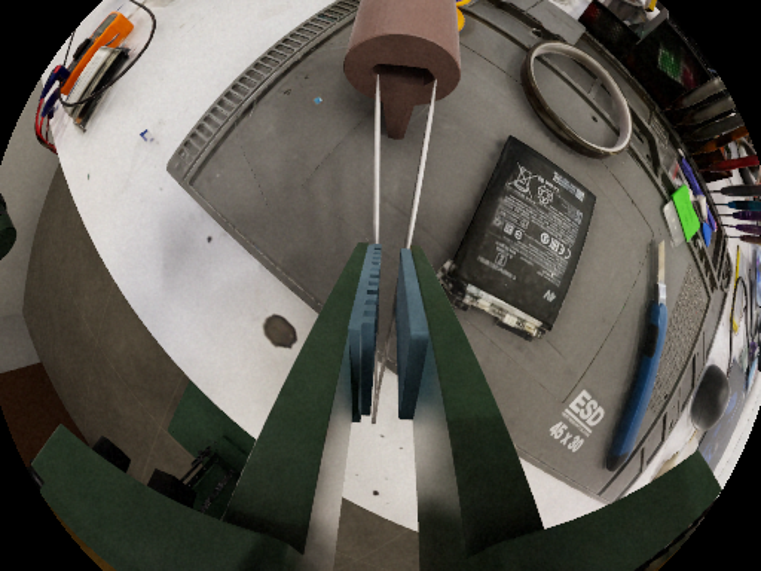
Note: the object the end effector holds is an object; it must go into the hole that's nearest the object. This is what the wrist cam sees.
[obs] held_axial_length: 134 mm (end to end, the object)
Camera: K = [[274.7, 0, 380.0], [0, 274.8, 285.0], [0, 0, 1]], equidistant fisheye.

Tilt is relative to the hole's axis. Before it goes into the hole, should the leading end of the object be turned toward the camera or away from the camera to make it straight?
away
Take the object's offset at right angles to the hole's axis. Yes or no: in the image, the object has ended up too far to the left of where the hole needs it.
No
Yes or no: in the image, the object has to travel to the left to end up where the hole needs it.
Yes
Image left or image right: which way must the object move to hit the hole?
Image left
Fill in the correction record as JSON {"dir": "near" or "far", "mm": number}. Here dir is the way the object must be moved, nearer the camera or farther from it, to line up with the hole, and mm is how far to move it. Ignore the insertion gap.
{"dir": "far", "mm": 2.7}
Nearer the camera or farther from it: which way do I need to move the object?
Farther from it.
